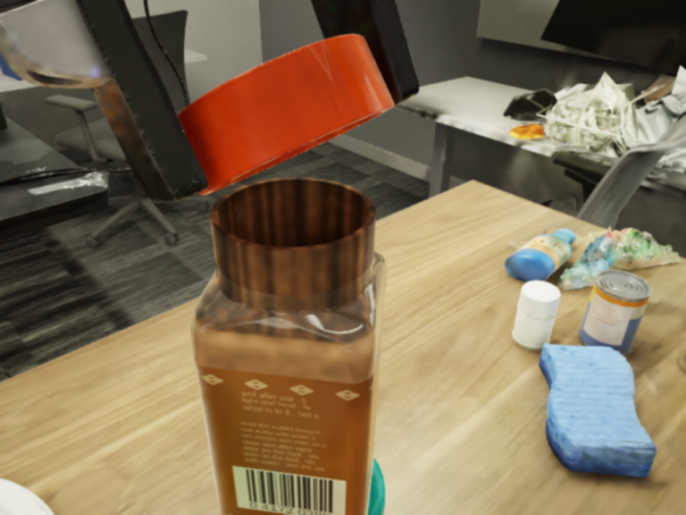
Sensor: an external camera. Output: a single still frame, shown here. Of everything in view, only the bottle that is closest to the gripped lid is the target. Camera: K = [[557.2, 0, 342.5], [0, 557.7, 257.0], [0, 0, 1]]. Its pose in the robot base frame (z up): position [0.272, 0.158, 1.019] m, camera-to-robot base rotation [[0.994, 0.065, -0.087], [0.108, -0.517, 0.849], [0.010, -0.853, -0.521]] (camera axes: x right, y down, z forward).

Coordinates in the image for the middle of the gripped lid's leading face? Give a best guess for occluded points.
(298, 151)
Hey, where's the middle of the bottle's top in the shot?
(293, 209)
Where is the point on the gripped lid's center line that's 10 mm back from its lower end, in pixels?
(277, 107)
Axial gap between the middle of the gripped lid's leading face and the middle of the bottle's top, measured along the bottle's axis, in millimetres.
14.6 mm
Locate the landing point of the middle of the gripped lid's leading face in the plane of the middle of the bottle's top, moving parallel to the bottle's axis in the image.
(300, 213)
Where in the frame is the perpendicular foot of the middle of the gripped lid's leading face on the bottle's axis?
(290, 148)
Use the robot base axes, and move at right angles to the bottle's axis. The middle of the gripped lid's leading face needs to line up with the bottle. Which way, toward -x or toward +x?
-x
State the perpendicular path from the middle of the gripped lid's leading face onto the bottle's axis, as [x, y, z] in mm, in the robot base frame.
[-1.8, 1.7, 0.0]
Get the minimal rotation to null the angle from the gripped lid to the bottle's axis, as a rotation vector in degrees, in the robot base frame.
[16, 28, 0]
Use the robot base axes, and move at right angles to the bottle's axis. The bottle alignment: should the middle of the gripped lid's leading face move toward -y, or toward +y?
+y
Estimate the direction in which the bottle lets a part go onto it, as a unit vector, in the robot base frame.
[0.00, 0.00, -1.00]
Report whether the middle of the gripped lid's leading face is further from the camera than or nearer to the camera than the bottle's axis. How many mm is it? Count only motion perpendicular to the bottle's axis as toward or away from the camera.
2.0 mm nearer
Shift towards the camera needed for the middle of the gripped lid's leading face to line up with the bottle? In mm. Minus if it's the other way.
-2.0
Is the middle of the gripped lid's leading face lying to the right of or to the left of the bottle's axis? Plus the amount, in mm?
1.5 mm right
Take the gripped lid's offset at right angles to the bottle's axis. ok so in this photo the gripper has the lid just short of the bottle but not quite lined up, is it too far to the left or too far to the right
too far to the right
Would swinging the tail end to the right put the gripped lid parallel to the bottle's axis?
yes
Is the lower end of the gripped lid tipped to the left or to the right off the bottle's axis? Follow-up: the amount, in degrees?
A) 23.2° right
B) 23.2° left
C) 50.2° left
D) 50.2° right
A
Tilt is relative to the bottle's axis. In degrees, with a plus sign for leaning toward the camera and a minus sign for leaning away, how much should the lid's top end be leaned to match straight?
+22.7°
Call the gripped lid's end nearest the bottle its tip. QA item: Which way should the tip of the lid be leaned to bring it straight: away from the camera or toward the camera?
The tip should be leaned 22.7° away from the camera.
